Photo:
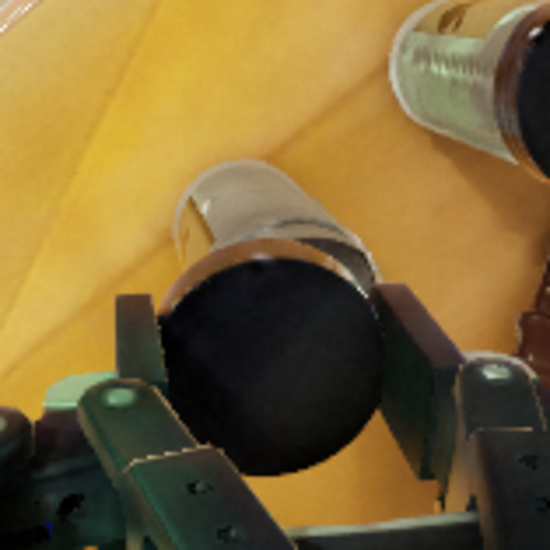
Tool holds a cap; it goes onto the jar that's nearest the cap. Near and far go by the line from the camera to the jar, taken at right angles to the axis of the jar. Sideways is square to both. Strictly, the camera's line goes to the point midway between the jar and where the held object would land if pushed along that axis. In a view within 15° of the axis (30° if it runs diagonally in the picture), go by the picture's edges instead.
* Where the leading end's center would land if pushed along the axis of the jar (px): (245, 310)
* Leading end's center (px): (263, 347)
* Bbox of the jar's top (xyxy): [218, 233, 378, 388]
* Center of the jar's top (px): (300, 313)
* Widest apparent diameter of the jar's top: 166 px
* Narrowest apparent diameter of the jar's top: 151 px
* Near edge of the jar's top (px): (260, 245)
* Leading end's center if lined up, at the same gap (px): (324, 350)
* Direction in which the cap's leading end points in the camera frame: [0.01, -0.35, 0.94]
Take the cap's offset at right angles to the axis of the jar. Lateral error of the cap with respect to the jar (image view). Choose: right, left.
Left
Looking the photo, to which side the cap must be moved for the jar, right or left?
Right
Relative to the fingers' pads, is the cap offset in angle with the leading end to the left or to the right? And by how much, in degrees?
2° right
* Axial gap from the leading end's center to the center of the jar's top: 21.8 mm
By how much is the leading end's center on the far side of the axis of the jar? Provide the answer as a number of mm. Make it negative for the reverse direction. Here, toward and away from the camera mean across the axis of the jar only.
-7.3
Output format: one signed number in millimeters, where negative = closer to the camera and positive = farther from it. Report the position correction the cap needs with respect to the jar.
7.3
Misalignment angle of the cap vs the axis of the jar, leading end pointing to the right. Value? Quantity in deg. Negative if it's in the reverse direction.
4
